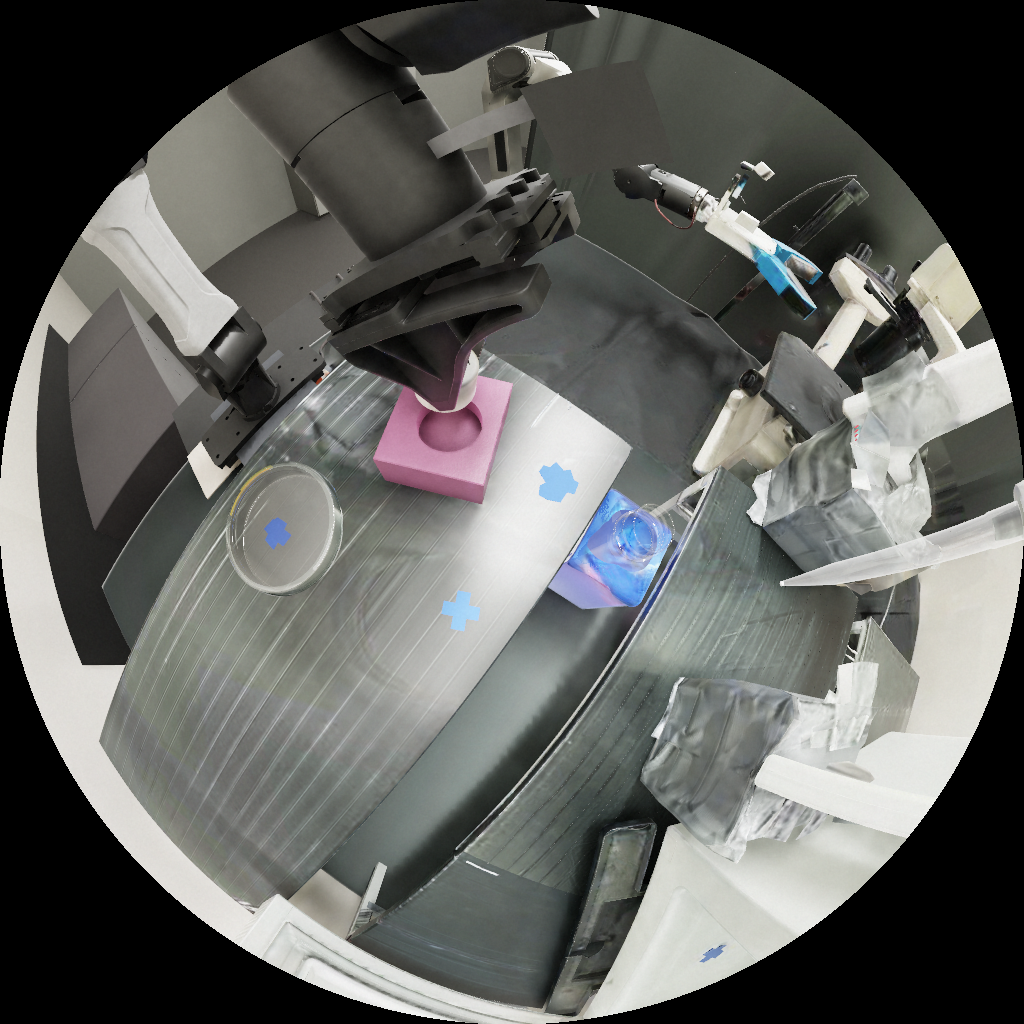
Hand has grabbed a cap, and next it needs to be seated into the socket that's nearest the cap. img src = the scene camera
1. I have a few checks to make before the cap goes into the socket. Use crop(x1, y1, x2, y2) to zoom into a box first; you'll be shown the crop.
crop(360, 340, 520, 500)
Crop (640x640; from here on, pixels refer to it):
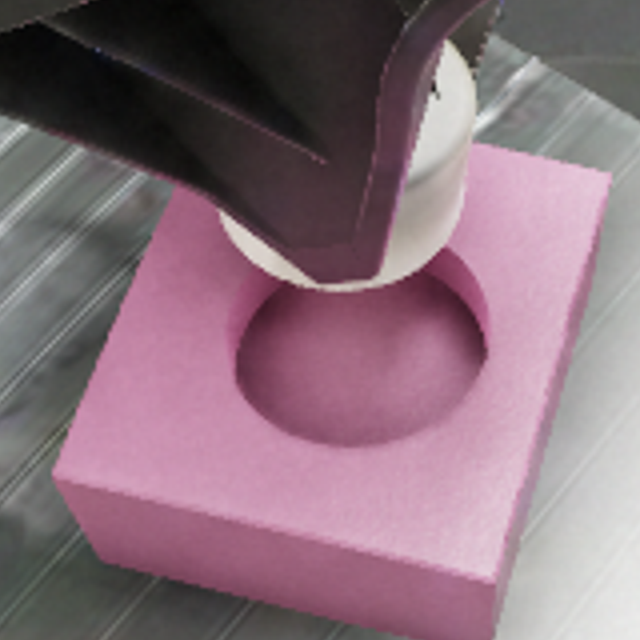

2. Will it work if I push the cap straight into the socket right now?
No. Tilt the cap's rear end 6.1° left and 2.2° away from the camera, pivoting on its leading end. Shift the cap 23.6 mm towards the camera. Then guide it straight in.
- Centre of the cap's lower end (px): (339, 187)
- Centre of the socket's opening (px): (357, 328)
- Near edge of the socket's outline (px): (369, 446)
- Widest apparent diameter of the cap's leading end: 246 px
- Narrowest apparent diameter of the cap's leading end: 198 px
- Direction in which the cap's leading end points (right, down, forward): [-0.22, 0.26, 0.94]
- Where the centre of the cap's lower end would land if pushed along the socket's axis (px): (342, 211)
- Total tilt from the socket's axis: 6.5°
